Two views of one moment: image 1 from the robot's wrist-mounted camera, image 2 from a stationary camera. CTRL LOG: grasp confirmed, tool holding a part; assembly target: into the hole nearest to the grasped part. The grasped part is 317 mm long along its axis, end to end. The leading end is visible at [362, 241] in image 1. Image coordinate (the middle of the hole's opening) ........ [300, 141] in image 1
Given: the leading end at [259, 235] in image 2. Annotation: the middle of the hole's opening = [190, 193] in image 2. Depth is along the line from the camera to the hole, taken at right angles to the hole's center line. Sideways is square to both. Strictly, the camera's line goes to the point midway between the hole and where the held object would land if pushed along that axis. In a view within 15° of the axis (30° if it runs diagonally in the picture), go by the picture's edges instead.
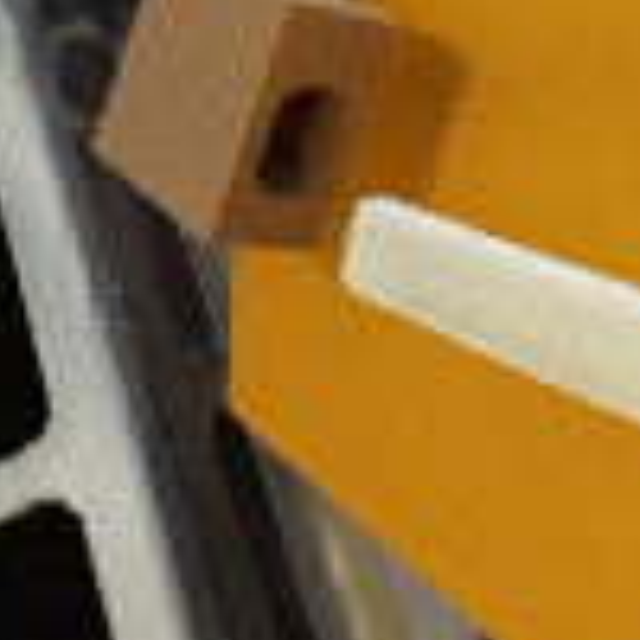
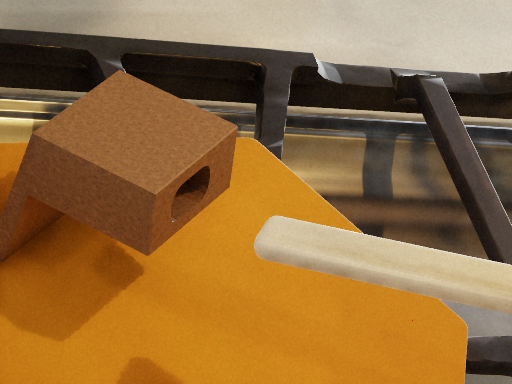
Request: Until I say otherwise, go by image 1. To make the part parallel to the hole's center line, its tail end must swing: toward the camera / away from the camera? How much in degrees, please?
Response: 11.0° away

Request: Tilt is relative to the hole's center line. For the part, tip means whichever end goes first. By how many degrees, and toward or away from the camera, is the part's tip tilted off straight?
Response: 11.0 degrees, away from the camera.
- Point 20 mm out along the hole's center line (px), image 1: [365, 187]
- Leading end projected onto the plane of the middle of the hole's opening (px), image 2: [179, 195]
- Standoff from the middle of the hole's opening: 27.5 mm

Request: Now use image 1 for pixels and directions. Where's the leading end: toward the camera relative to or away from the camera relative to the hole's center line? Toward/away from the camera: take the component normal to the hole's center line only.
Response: Toward

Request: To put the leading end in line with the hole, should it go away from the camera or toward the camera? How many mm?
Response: 0.6 mm away
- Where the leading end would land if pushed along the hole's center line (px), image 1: [272, 174]

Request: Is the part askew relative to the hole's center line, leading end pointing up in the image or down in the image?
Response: Down

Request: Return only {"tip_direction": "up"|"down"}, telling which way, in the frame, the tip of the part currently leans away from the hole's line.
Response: {"tip_direction": "down"}
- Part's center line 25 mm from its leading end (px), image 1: [448, 275]
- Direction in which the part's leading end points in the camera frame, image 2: [-0.94, -0.21, 0.28]

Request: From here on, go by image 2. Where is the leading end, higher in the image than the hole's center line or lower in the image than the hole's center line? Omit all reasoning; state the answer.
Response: Lower
